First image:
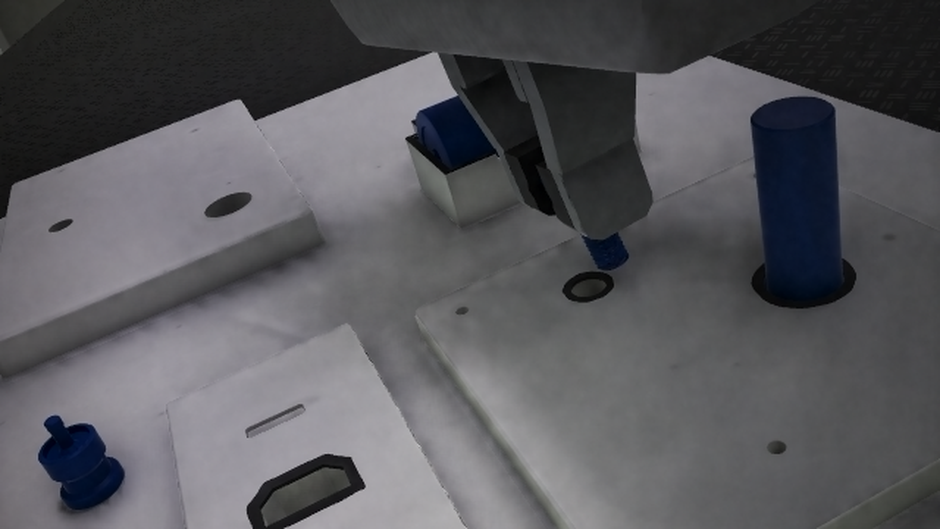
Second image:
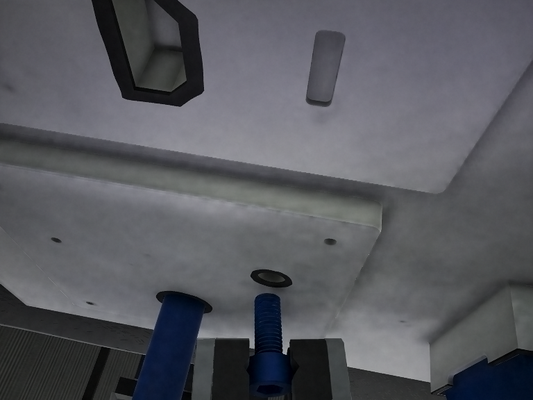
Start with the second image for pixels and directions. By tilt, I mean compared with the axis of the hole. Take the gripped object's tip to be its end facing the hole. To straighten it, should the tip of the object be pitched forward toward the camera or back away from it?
The tip should be pitched forward toward the camera.

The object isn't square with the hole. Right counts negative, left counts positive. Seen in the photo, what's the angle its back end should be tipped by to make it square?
11°

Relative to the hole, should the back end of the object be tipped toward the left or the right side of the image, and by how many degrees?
Toward the left side, 11 degrees

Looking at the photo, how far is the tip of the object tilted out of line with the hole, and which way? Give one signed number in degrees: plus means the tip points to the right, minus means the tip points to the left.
-11°

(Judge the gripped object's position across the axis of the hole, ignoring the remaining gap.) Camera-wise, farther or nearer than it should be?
Farther

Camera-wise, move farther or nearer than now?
Nearer
